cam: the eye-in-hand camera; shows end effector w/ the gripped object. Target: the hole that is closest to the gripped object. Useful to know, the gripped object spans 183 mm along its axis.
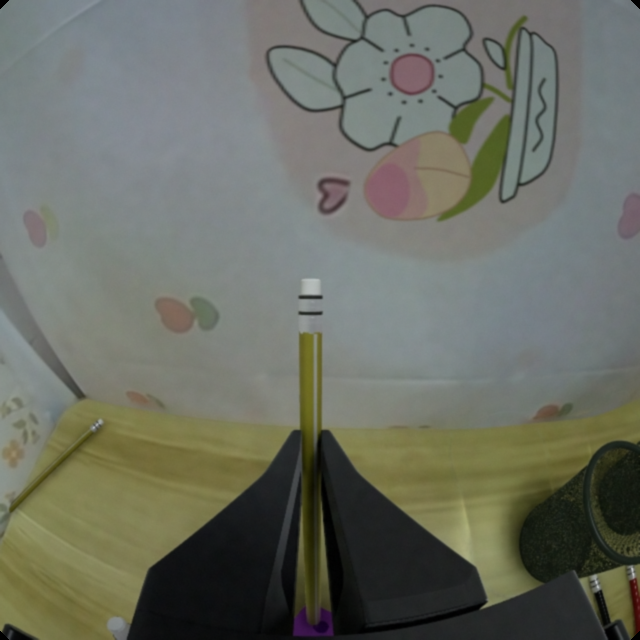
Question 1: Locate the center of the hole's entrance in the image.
(321, 626)

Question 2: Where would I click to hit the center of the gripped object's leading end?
(313, 620)

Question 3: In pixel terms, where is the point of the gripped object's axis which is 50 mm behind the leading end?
(312, 574)

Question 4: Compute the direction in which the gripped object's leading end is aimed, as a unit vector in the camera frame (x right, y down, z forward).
[0.00, 1.00, 0.08]

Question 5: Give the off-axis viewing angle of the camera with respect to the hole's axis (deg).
23°

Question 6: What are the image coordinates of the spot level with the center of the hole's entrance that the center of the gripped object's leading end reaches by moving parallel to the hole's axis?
(313, 620)

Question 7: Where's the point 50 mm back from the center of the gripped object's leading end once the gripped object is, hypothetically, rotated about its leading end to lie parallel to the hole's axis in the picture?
(312, 580)

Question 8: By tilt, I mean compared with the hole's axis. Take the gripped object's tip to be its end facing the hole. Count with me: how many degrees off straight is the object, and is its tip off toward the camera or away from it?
5 degrees, toward the camera.

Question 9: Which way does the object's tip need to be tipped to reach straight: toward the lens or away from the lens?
Away from the lens, by 5°.

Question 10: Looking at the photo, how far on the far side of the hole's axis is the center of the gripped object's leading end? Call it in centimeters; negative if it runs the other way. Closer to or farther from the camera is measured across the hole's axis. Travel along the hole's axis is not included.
0.46
